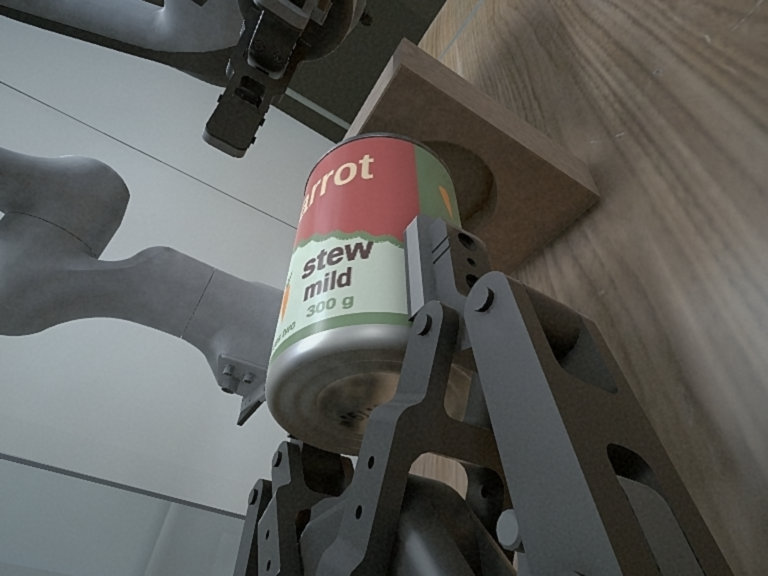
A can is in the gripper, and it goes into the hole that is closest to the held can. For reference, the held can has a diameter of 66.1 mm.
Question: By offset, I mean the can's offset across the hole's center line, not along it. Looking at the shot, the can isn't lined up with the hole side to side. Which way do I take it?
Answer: Right
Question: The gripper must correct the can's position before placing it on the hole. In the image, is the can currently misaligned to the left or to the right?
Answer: To the left
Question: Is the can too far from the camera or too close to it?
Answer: Too close to the camera, by 19.9 mm.
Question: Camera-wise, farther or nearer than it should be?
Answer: Nearer
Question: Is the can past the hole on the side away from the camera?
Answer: No
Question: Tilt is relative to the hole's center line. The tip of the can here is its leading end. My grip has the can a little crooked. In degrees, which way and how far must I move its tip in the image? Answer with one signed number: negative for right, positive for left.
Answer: -4°
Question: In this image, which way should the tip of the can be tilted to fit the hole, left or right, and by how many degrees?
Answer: Right, 4 degrees
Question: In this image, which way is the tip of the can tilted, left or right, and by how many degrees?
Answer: Left, 4 degrees
